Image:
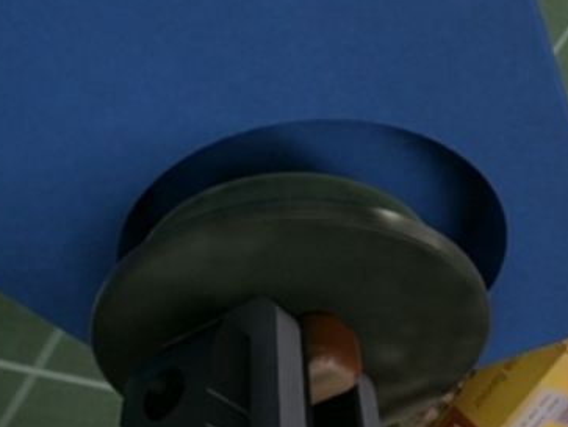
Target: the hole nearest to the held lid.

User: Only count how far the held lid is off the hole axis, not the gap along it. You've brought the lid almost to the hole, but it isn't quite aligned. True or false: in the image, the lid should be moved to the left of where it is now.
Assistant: False

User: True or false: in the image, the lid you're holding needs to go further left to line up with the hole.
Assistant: False

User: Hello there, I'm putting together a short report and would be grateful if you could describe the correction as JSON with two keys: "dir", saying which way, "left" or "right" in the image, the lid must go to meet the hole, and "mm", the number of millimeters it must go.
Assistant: {"dir": "right", "mm": 4.2}
